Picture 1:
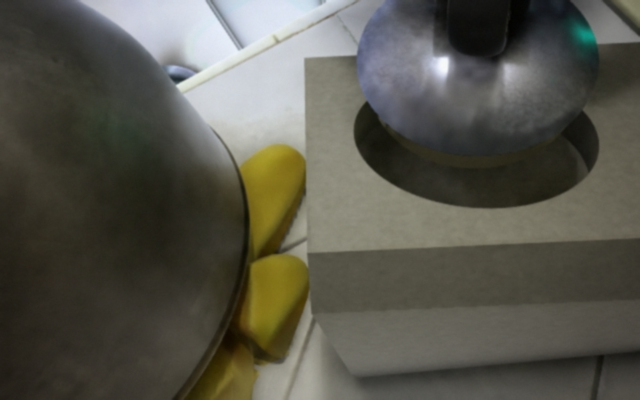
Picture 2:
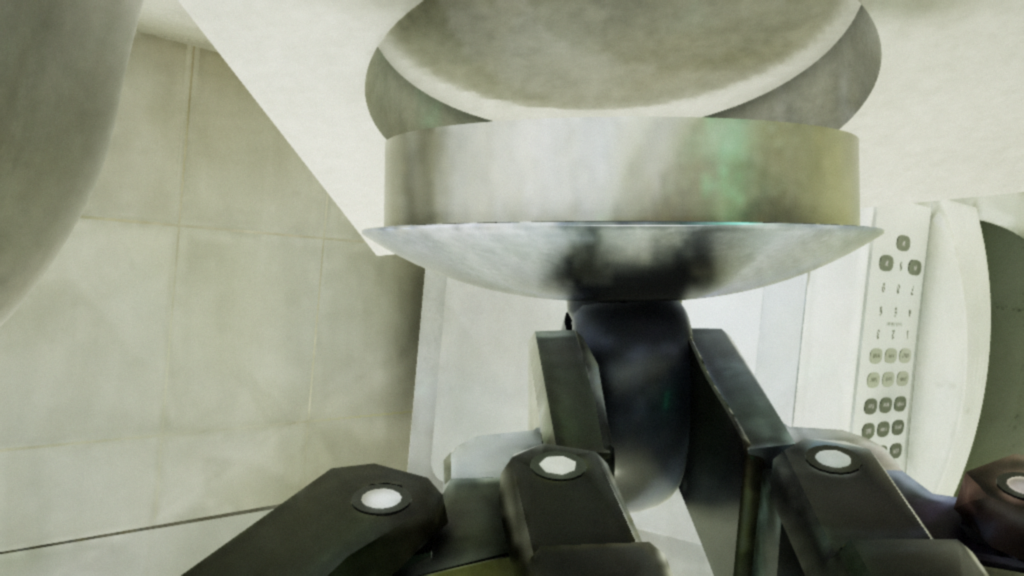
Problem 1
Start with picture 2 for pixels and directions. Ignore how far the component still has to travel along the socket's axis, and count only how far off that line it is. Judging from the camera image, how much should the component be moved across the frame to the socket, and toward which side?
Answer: 1 mm toward the right
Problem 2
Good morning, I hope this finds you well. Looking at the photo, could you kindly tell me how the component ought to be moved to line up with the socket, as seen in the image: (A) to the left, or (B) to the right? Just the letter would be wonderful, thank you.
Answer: B
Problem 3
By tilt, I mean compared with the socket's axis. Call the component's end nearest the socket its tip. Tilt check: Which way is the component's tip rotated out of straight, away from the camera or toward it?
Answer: The tip is rotated 21.5° toward the camera.
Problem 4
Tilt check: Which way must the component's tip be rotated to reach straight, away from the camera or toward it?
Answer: The tip must be rotated 21.5° away from the camera.
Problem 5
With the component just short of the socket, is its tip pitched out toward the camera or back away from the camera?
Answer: Out toward the camera
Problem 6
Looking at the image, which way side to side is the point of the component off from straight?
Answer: Right
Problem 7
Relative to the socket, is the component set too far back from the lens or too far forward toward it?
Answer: Too far forward toward the lens, 9 mm.
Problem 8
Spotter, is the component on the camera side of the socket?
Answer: Yes
